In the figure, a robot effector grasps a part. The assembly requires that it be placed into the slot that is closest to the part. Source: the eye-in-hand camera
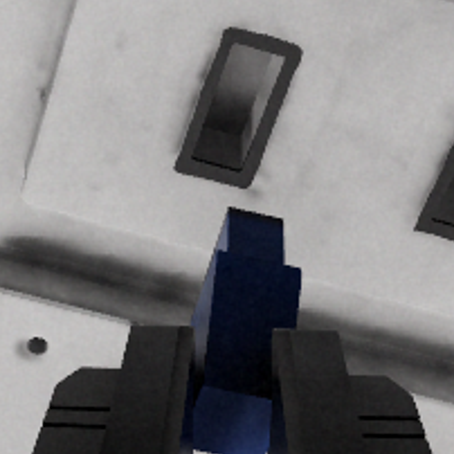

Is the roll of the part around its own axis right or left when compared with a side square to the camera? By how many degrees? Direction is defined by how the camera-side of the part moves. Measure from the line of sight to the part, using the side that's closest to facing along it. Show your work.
Across its leading end, its midline runs from (208, 265) to (262, 277)
Square to the camera, that would run from (207, 270) to (263, 271)
So it's rolled about 14° right
Answer: Right, 14°
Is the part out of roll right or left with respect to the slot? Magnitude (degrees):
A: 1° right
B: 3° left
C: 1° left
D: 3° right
B
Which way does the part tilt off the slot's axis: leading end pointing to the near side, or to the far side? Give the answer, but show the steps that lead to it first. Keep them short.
Leading end at (235, 271)
20 mm back along its center line: (233, 386)
If it were straight, that would be at (235, 380)
The difference has a component of 6.3 px to the far side
At about 6.95 px/mm, that's 6.3 / 6.95 = 0.9 mm
Its tail end leans asin(0.9 / 20) = 3° that way, so its leading end points to the near side
Answer: Near side
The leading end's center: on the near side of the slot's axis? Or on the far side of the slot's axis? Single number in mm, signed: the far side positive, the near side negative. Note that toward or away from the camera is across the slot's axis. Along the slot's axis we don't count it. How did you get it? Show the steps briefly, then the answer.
Leading end at (235, 271), slot at (237, 109)
Gap along the axis ≈ 32.9 mm
Pushed straight in, it lands at (236, 128)
Its miss has a component of 18.9 px to the far side
Scale that way ≈ 6.29 px/mm
Offset = 18.9 / 6.29 = 3.0 mm
Answer: +3.0
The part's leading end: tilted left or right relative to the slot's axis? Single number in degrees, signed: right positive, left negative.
+1
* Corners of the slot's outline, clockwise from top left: (232, 41), (287, 57), (241, 173), (189, 159)
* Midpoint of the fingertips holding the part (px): (231, 439)
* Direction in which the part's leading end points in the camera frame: [0.05, -0.63, 0.78]
